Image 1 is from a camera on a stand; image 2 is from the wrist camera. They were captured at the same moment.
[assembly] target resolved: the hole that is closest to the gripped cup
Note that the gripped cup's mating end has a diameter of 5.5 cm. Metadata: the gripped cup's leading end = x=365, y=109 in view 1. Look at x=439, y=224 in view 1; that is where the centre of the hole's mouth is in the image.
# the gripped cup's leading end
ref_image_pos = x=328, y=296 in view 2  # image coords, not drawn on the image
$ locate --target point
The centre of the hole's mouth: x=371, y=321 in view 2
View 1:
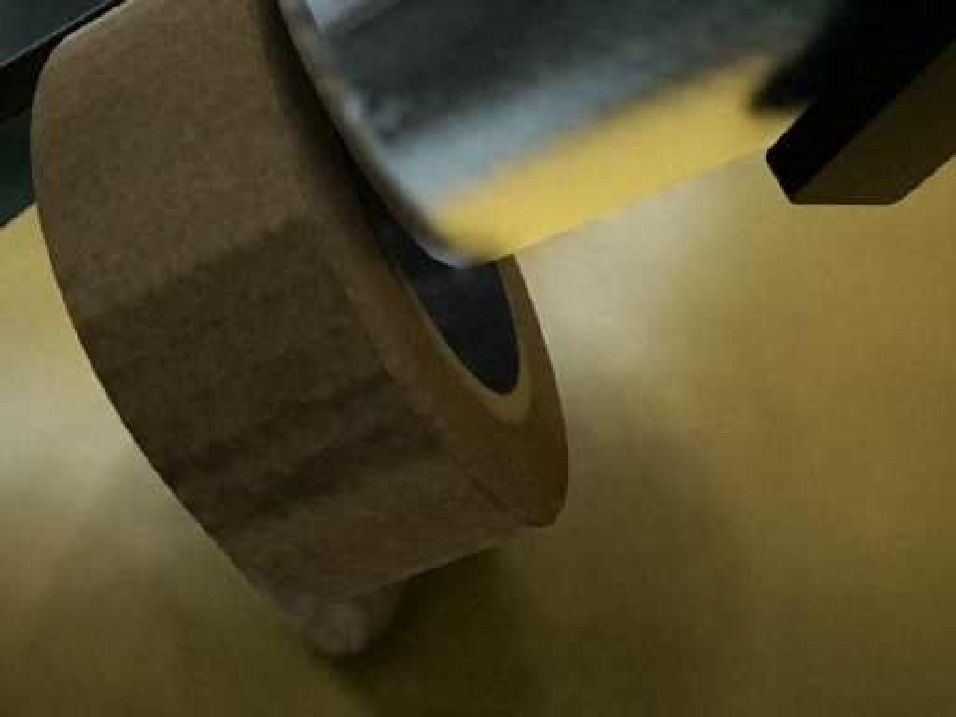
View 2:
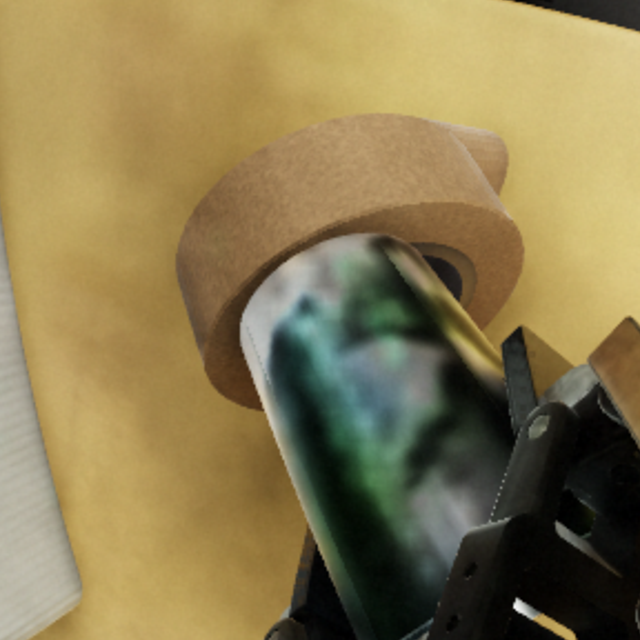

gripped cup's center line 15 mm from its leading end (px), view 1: x=462, y=55
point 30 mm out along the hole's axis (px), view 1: x=617, y=141
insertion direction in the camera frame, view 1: [-0.89, 0.38, 0.26]
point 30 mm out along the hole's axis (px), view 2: x=413, y=409
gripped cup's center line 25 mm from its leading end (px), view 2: x=370, y=372
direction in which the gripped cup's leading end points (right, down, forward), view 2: [-0.47, -0.70, 0.54]
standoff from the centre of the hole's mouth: 1.9 mm
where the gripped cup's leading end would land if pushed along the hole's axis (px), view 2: x=326, y=290
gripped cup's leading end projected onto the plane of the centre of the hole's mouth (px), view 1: x=353, y=116
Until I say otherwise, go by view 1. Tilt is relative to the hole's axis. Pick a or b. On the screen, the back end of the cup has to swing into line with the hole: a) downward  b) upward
a
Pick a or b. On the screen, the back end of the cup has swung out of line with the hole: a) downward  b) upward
b
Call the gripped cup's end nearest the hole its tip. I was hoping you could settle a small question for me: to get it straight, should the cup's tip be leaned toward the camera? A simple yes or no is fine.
No
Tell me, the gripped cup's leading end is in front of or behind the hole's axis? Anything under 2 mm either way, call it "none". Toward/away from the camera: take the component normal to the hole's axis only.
in front
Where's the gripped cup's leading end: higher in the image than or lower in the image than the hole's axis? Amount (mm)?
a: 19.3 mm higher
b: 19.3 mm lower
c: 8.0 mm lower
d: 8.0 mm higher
a
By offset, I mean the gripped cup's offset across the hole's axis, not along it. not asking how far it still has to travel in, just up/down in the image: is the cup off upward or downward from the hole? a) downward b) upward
b
